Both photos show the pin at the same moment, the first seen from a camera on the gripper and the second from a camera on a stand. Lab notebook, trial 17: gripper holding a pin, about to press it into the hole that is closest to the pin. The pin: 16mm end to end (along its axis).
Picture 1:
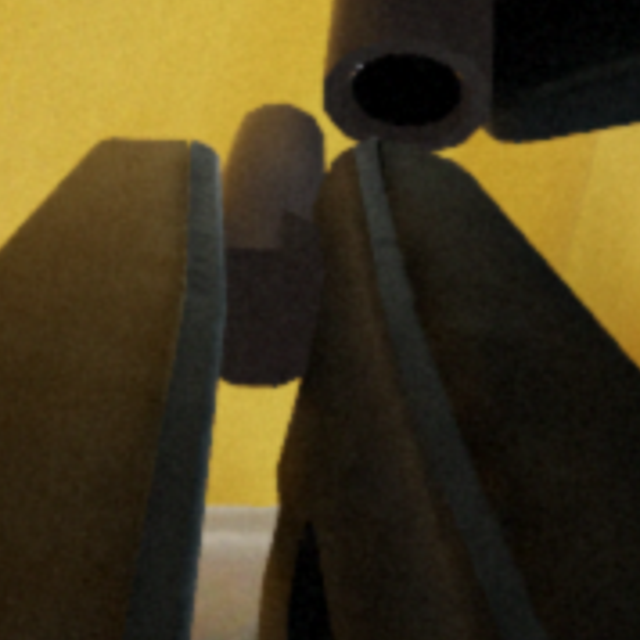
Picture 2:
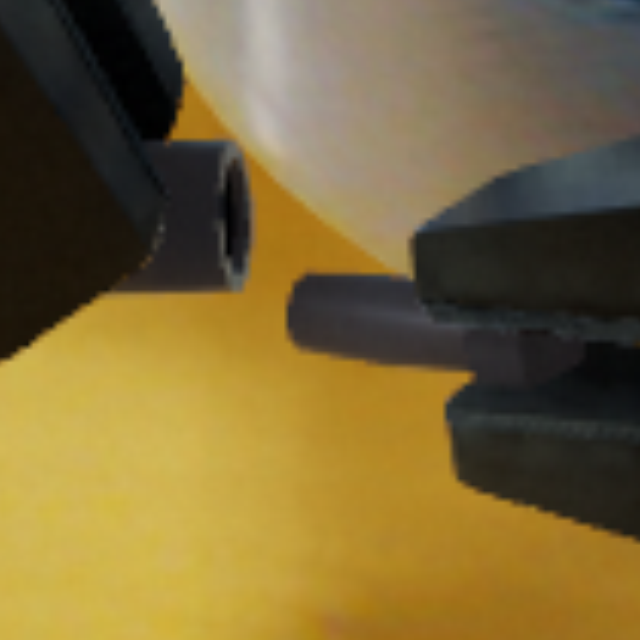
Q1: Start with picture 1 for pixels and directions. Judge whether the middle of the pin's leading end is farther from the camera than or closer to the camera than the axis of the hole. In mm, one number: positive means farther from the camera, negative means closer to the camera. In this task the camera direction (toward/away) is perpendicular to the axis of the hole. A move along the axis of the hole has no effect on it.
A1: +0.5
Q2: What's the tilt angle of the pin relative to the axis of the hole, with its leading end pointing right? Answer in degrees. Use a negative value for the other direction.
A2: -1.4
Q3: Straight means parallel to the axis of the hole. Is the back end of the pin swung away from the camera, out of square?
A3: No
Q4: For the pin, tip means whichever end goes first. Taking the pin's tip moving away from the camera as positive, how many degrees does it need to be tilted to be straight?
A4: -23.3°
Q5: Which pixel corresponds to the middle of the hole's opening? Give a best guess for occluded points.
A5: (405, 99)
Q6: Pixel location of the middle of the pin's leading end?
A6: (279, 144)
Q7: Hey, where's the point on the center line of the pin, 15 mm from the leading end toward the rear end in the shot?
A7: (256, 306)
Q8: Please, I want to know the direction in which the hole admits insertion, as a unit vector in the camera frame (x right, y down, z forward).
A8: [0.15, -0.75, 0.64]
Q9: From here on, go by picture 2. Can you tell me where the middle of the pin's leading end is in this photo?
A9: (309, 312)
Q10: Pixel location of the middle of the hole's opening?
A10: (235, 216)
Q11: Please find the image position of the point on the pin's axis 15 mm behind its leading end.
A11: (537, 336)
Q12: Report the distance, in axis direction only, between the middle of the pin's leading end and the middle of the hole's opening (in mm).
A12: 3.5 mm
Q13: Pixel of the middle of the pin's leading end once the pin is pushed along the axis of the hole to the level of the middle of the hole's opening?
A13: (248, 313)
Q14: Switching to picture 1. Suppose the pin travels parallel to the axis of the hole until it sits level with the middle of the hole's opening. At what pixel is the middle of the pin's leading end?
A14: (287, 93)
